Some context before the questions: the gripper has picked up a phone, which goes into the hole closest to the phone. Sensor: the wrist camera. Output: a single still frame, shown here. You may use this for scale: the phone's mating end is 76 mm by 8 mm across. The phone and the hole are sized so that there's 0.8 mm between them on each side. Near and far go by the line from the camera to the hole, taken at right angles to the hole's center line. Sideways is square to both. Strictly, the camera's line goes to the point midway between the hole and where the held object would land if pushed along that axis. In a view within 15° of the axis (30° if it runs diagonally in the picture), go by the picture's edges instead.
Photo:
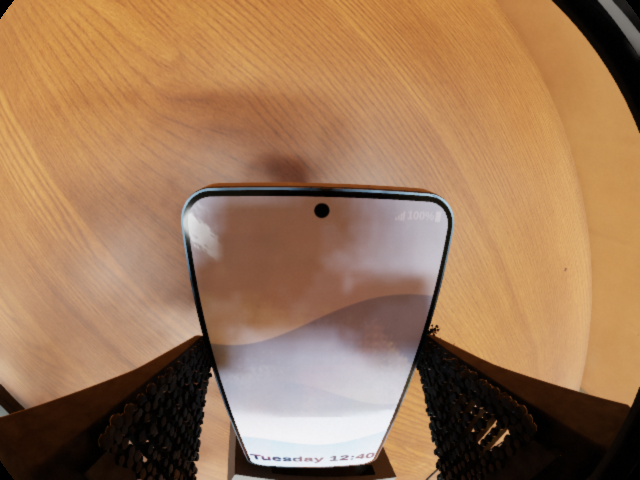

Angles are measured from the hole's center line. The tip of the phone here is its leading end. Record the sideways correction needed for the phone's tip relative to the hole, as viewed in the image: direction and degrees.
Left, 12°
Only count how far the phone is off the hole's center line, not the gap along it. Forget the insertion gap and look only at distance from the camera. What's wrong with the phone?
Too close to the camera.
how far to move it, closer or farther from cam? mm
farther, 14.4 mm
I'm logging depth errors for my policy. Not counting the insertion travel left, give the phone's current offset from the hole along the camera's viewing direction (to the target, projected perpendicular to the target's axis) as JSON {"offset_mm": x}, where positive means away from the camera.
{"offset_mm": -14.4}
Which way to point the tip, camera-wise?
Toward the camera.
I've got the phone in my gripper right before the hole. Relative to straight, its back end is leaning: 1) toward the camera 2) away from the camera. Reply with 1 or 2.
1
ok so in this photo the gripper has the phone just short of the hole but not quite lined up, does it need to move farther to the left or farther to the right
farther to the right
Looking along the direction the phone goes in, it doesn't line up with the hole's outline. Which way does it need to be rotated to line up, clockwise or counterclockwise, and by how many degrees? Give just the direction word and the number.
counterclockwise 7
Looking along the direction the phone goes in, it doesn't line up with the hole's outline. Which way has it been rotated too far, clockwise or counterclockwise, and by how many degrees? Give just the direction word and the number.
clockwise 7
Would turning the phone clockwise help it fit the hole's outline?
No.
